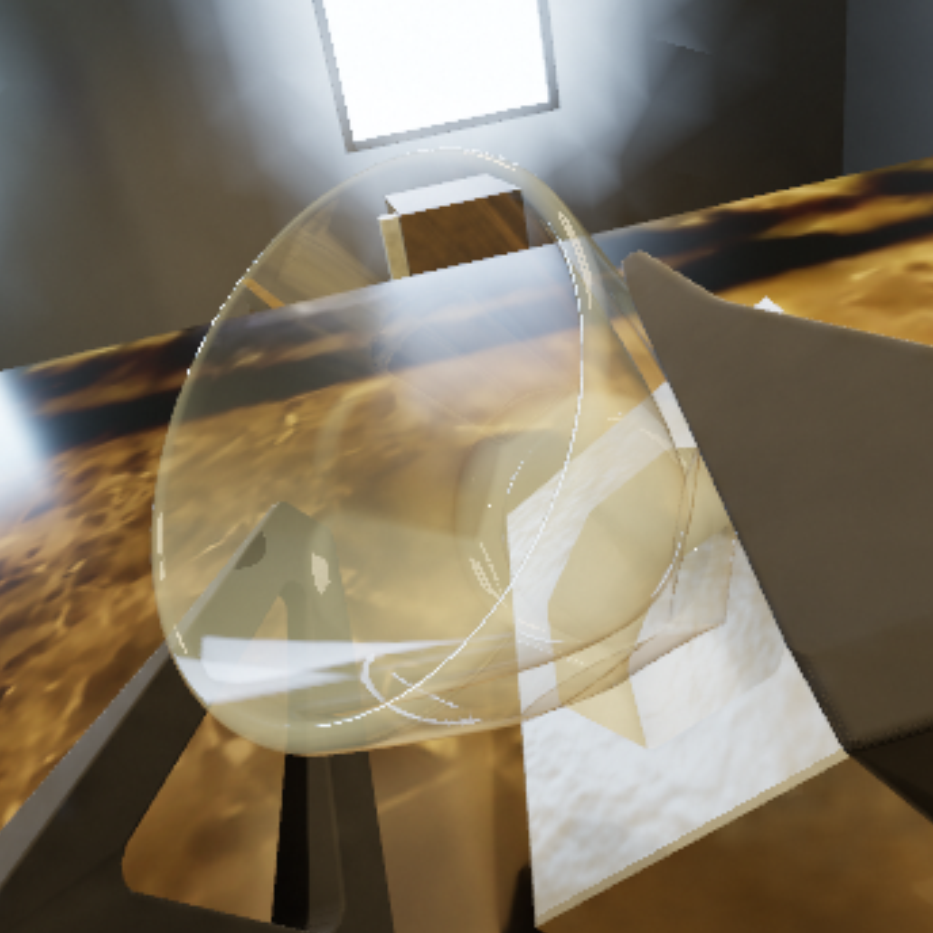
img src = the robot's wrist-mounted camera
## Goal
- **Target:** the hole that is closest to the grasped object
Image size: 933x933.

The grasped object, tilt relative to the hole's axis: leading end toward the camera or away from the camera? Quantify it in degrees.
away, 31°

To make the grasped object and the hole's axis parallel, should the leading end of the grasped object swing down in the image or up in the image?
down
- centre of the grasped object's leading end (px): (596, 519)
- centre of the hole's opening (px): (660, 571)
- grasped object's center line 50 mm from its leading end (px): (464, 458)
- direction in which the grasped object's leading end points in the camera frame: [0.62, 0.41, 0.67]
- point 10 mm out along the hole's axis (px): (629, 546)
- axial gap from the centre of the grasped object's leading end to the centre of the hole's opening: 20.7 mm
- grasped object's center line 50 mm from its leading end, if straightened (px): (423, 378)
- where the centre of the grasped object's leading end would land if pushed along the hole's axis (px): (662, 572)
